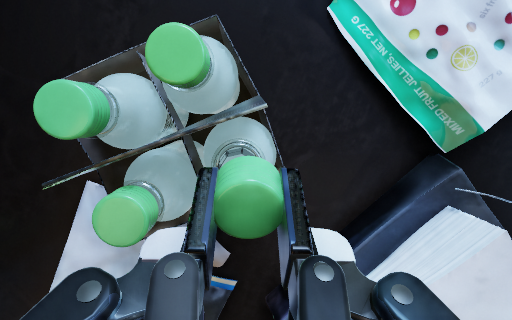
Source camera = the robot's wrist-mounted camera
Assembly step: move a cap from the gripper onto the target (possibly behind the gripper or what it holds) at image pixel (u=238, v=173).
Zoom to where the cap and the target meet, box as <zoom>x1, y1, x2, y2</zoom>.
<zoom>220, 100, 320, 200</zoom>
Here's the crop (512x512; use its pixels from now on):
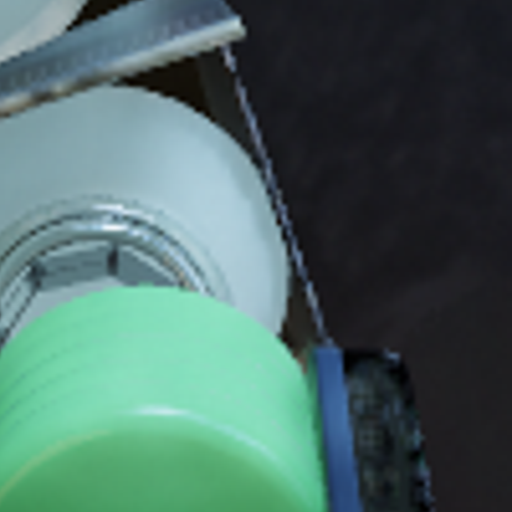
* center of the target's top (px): (93, 374)
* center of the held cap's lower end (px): (144, 428)
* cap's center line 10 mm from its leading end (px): (144, 507)
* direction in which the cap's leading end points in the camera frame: [-0.02, -0.48, 0.88]
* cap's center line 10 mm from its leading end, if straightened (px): (146, 461)
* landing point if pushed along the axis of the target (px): (142, 377)
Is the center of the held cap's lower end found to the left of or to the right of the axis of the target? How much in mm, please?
right, 4 mm
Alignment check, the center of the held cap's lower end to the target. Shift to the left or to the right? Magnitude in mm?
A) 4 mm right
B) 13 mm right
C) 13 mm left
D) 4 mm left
D
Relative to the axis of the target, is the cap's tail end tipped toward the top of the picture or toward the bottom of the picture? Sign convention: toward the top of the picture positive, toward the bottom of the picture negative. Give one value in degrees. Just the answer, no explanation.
-20
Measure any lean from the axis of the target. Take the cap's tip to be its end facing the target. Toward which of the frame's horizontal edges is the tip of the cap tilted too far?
Toward the top edge
